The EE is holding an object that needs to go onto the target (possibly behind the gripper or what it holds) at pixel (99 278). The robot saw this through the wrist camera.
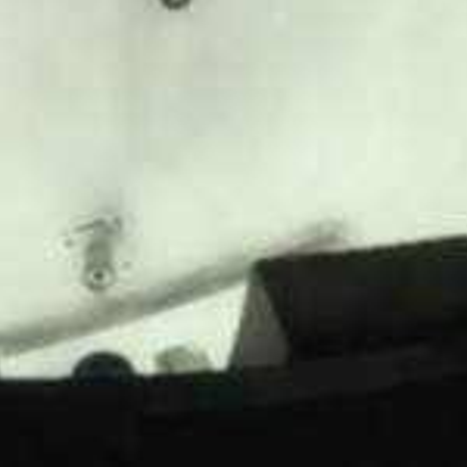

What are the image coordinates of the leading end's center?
[103, 375]
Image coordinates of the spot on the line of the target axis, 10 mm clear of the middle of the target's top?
[99, 297]
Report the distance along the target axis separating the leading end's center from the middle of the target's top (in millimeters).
35.0 mm
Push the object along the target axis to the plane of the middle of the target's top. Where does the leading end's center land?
[100, 300]
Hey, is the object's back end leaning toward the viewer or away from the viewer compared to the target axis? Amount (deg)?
Unclear from this view: somewhere between 14° toward and 16° away. I'd look again from closer, or from another side.
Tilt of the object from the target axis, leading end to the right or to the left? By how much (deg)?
Hard to tell from this view: somewhere between 24° left and 6° right. I'd look again from closer, or from another side.
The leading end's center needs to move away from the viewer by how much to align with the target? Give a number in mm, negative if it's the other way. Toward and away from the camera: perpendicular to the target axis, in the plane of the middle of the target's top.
-6.6
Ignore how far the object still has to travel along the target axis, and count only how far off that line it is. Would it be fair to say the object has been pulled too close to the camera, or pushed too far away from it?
pushed
